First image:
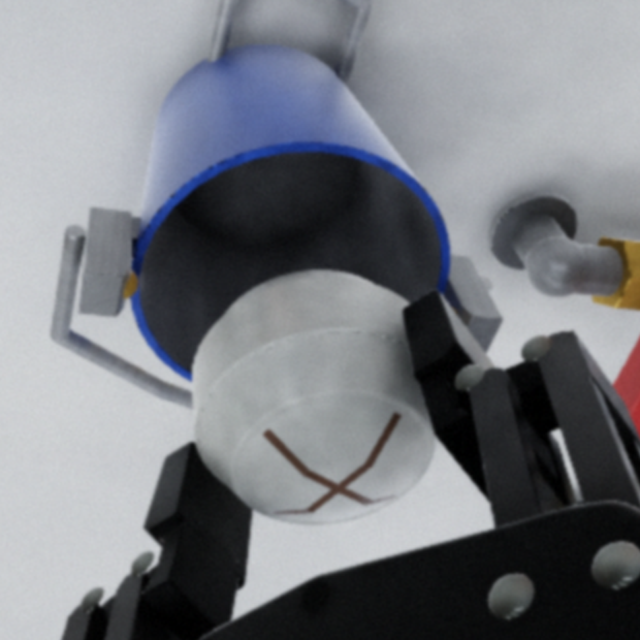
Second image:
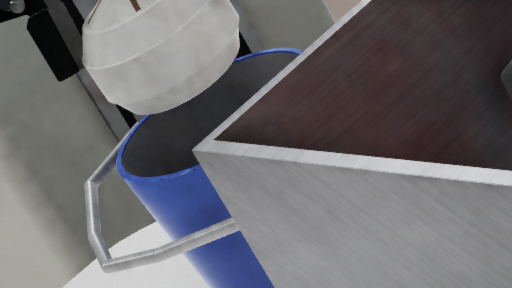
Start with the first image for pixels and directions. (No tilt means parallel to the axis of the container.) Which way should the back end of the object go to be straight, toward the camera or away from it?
Toward the camera, by 1.7°.
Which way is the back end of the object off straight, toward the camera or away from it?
Away from the camera, by 1.7°.
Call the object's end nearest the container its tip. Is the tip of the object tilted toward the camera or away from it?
toward
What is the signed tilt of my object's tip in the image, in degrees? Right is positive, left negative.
1.6°
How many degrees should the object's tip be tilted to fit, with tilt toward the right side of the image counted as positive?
-1.6°
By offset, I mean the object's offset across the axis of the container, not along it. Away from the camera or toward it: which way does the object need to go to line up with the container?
toward
